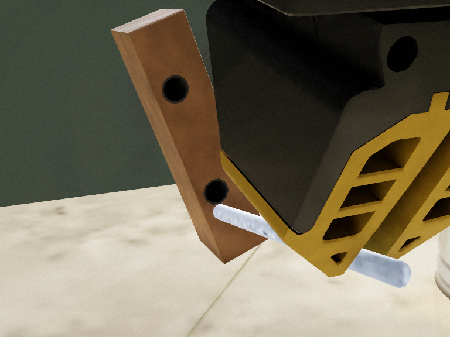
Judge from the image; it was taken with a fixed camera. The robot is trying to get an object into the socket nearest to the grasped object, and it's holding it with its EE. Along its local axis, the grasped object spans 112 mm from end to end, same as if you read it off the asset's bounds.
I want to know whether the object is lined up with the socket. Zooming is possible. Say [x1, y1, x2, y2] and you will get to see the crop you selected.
[170, 170, 270, 270]
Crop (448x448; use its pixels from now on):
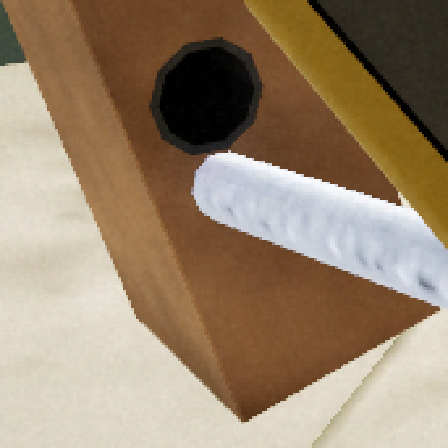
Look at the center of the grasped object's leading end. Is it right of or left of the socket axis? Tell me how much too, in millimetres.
0.1 mm right
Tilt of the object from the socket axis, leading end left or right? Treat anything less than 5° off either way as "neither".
neither
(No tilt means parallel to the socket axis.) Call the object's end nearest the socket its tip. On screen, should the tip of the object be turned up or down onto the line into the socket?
up
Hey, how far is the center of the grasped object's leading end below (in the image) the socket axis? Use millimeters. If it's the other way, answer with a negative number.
+7.6
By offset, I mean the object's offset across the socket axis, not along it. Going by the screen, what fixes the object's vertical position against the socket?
Bring it higher
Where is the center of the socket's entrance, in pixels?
(206,96)
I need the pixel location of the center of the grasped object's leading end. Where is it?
(221,186)
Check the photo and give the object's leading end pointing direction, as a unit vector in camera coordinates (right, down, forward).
[-0.38, -0.06, 0.92]
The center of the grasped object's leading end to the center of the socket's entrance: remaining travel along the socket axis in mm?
3.1 mm
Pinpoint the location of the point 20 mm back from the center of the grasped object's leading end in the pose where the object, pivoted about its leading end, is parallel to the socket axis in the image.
(314,261)
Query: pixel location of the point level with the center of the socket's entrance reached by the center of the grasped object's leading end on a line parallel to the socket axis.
(208,175)
